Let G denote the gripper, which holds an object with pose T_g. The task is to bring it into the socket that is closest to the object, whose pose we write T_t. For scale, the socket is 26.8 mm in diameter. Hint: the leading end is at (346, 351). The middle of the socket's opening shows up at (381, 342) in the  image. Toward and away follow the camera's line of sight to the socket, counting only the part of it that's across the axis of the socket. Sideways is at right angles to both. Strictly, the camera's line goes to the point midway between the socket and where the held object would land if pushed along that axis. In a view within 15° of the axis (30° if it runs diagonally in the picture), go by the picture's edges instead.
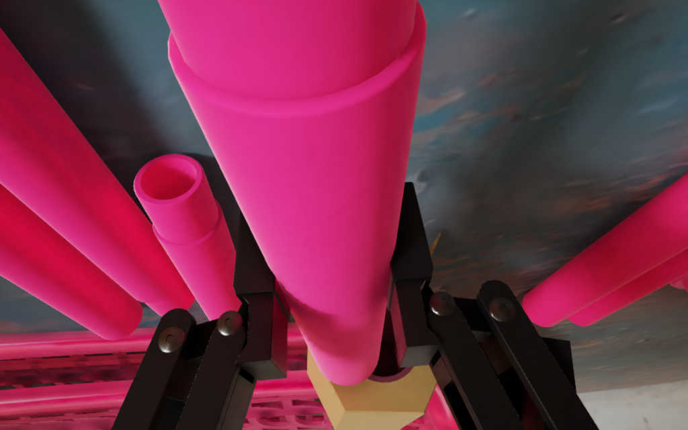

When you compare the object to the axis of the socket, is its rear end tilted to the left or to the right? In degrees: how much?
5° left
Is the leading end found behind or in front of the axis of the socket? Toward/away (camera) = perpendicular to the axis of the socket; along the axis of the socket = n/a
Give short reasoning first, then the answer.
Leading end at (346, 351), socket at (381, 342)
Gap along the axis ≈ 1.8 mm
Pushed straight in, it lands at (346, 352)
Its miss has a component of 24.6 px toward the viewer
Scale that way ≈ 2.43 px/mm
Offset = 24.6 / 2.43 = 10.1 mm
Answer: In front
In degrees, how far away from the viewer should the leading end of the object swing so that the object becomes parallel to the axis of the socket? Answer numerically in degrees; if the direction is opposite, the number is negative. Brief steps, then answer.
Leading end at (346, 351)
50 mm back along its center line: (340, 312)
If it were straight, that would be at (361, 304)
The difference has a component of 15.1 px toward the viewer
At about 3.2 px/mm, that's 15.1 / 3.2 = 4.7 mm
Its rear end leans asin(4.7 / 50) = 5° that way, so its leading end points away from the viewer
Answer: -5
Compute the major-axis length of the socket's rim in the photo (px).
67
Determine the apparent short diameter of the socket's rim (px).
62
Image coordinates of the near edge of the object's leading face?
(333, 383)
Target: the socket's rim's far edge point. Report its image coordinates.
(393, 314)
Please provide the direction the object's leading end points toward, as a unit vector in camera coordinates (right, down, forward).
[0.04, 0.52, 0.86]
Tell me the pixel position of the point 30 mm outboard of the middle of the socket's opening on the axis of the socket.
(395, 317)
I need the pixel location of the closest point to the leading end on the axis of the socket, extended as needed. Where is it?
(382, 341)
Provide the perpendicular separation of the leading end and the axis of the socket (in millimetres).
15.3
